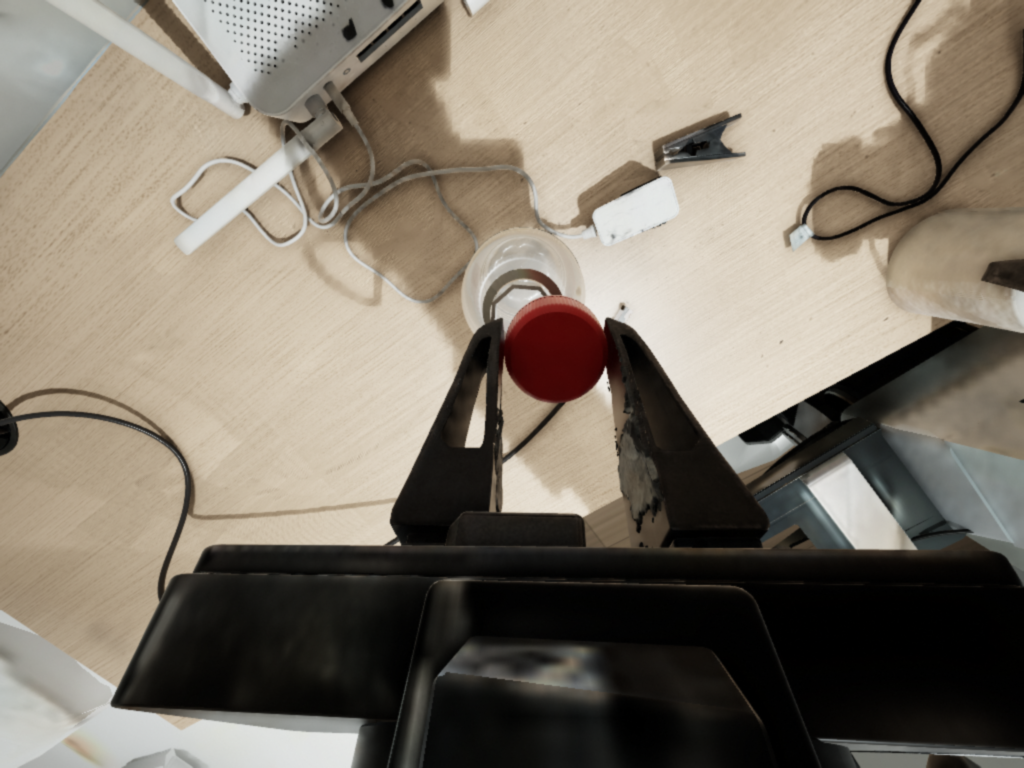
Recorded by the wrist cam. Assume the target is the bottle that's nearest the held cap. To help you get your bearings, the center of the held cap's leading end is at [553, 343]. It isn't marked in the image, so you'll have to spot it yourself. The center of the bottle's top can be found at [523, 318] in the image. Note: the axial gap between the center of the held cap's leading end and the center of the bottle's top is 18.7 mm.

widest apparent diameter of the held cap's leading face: 96 px
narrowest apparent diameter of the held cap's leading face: 92 px
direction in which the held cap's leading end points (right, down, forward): [0.05, -0.35, 0.94]
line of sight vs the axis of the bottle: 11 degrees
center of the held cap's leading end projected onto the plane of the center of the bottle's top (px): [549, 330]
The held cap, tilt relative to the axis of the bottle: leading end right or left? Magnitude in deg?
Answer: right, 2 degrees
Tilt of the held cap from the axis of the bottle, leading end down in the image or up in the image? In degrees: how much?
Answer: 0 degrees
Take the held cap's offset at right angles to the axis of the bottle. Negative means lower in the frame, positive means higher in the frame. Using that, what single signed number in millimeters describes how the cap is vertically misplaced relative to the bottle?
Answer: -4.3 mm
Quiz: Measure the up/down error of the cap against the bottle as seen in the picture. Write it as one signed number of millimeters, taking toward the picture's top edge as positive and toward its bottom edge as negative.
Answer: -4.3 mm
